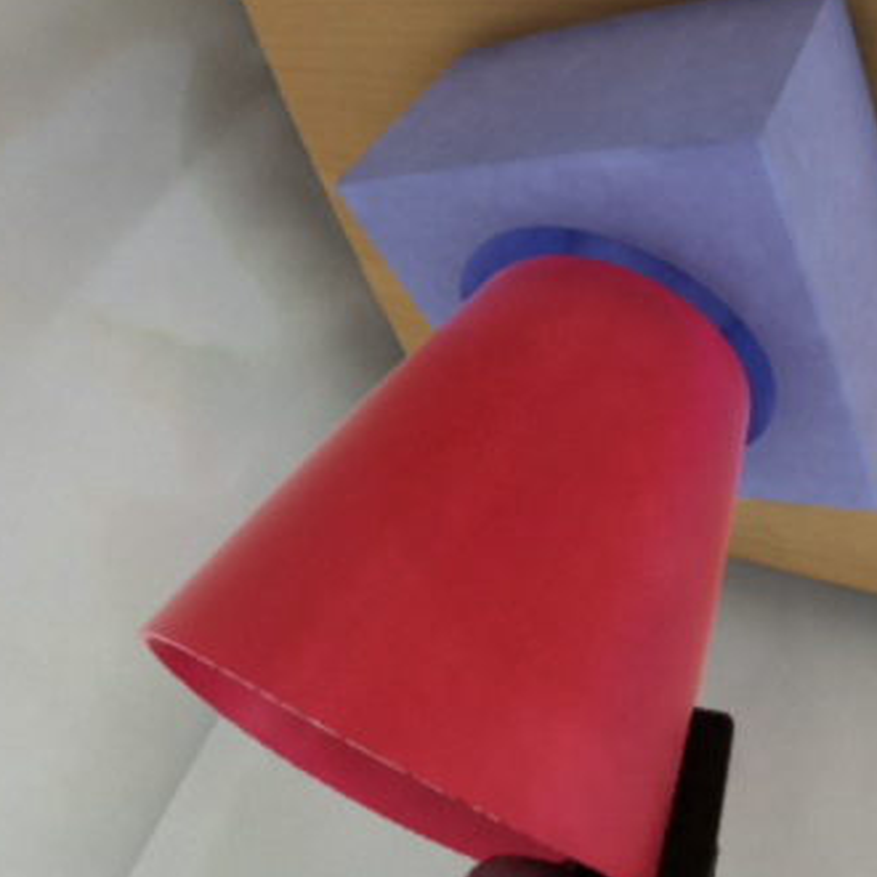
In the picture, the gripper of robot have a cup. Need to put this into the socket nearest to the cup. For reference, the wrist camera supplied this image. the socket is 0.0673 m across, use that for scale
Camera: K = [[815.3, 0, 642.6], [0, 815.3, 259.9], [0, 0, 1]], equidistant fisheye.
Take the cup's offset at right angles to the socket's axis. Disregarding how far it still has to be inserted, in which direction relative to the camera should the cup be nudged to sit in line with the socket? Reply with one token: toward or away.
away
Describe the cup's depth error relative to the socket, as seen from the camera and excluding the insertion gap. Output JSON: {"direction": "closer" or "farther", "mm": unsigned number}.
{"direction": "closer", "mm": 3.5}
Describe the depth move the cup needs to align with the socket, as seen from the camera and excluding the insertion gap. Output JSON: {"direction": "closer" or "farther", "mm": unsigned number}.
{"direction": "farther", "mm": 3.5}
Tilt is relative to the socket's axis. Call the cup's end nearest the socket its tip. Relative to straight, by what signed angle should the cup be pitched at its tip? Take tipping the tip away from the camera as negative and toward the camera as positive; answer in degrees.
+7°
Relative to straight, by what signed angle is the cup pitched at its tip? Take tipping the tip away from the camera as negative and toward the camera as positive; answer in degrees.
-7°
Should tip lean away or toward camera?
toward
